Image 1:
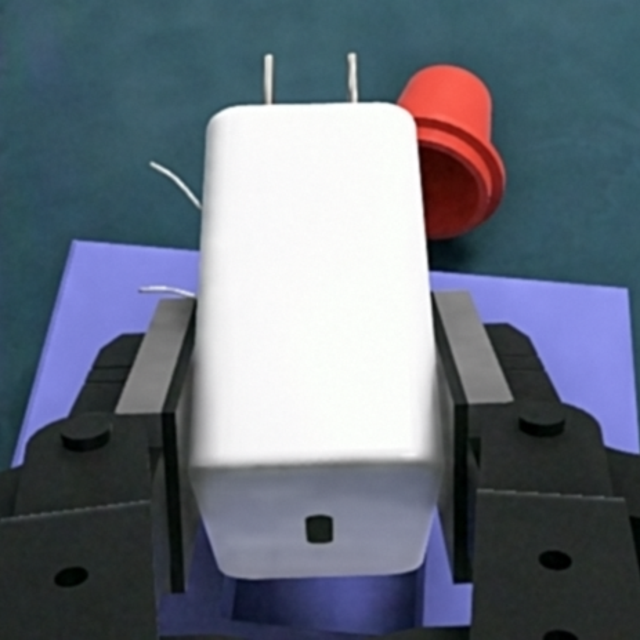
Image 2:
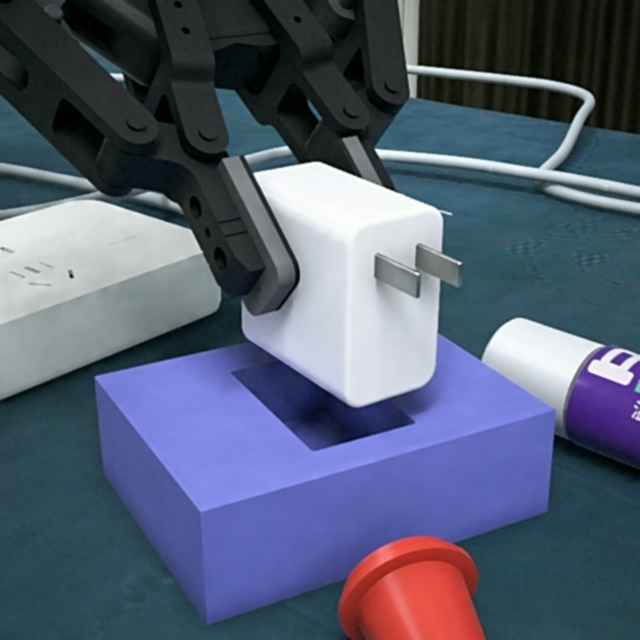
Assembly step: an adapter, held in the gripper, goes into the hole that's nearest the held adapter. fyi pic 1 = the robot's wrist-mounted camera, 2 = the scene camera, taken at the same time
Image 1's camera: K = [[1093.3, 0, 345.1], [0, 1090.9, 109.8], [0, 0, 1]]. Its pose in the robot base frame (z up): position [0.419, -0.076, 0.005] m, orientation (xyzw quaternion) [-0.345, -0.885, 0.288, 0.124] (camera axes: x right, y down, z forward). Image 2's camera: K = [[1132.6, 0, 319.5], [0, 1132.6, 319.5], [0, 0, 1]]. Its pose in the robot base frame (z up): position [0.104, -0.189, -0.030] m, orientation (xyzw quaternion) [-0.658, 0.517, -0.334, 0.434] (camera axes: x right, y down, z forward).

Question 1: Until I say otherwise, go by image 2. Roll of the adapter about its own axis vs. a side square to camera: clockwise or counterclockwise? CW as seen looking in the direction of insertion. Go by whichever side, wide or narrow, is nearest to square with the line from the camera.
Counterclockwise

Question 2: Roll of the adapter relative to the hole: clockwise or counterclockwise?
Counterclockwise

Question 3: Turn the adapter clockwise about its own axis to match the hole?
Yes

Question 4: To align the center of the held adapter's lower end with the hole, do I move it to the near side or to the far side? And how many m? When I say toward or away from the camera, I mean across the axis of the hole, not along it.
Far side, 0.002 m

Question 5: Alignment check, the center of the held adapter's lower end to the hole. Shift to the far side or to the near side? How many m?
Far side, 0.002 m

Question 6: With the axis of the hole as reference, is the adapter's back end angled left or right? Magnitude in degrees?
Right, 1°
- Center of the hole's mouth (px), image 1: (335, 459)
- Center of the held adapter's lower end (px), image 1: (318, 412)
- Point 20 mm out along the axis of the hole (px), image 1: (337, 415)
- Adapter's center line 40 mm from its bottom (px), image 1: (314, 297)
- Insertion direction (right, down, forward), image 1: [-0.02, 0.60, 0.80]
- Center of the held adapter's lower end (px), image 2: (335, 363)
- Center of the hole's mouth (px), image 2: (318, 396)
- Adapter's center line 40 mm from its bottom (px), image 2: (337, 224)
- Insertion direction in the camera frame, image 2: [0.01, 0.92, 0.40]
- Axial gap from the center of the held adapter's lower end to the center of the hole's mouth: 0.011 m
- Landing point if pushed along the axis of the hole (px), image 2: (335, 398)
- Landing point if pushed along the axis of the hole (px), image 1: (318, 436)

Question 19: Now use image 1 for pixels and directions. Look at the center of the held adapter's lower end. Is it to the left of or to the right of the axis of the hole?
Left

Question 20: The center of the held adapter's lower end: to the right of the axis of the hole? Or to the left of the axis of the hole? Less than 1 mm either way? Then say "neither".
Left
